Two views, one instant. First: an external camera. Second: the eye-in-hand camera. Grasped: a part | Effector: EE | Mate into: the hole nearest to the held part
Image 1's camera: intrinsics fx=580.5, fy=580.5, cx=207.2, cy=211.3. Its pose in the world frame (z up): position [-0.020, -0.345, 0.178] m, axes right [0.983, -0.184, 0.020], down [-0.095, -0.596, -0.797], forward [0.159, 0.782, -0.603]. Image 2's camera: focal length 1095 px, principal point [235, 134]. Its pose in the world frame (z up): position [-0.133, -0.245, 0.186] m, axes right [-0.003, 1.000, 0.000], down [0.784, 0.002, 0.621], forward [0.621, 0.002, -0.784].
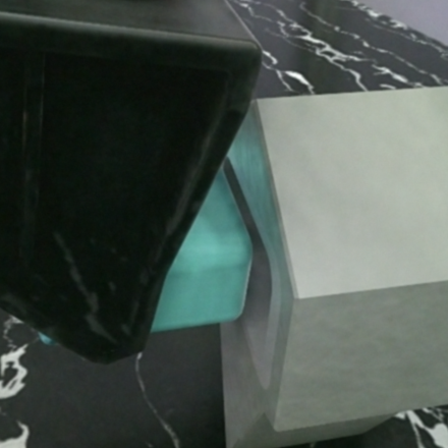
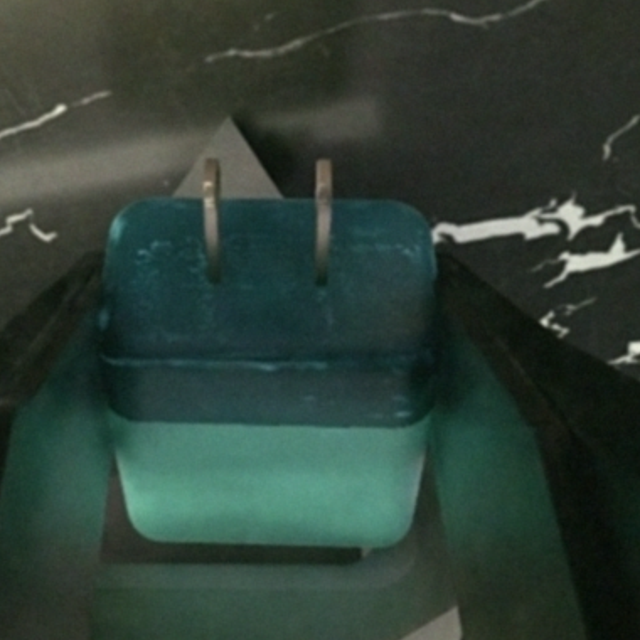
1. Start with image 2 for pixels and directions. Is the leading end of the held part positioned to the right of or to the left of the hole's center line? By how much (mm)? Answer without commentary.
Right, 7.2 mm
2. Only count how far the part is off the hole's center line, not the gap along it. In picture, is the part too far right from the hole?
Yes
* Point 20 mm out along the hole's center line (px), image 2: [221, 383]
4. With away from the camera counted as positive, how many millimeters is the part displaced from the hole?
-1.5 mm
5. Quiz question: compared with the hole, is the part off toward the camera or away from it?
Toward it
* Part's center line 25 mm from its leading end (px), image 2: [269, 368]
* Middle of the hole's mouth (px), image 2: [222, 468]
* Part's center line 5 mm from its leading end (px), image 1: [209, 231]
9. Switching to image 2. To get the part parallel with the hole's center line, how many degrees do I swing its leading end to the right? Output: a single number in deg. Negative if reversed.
-2
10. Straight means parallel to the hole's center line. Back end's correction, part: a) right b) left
a
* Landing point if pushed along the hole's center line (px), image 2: [270, 478]
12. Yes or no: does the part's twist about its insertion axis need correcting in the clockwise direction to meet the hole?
No
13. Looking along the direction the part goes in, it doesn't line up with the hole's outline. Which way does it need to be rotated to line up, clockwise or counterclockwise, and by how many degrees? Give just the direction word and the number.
counterclockwise 2
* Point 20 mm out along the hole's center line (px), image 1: [156, 262]
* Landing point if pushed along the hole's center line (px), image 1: [235, 228]
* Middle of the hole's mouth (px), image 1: [241, 253]
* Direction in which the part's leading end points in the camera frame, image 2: [0.03, 0.75, 0.66]
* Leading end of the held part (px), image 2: [270, 472]
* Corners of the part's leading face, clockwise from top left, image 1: [215, 143], [258, 246], [244, 324], [208, 217]
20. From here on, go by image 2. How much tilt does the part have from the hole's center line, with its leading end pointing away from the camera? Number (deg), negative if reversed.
3
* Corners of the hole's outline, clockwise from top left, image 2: [83, 384], [364, 386], [384, 565], [57, 563]
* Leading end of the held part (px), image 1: [229, 229]
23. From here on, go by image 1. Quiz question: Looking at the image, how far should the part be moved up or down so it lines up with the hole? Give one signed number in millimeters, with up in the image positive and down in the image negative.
-6.0 mm
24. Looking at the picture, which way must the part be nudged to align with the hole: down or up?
Down
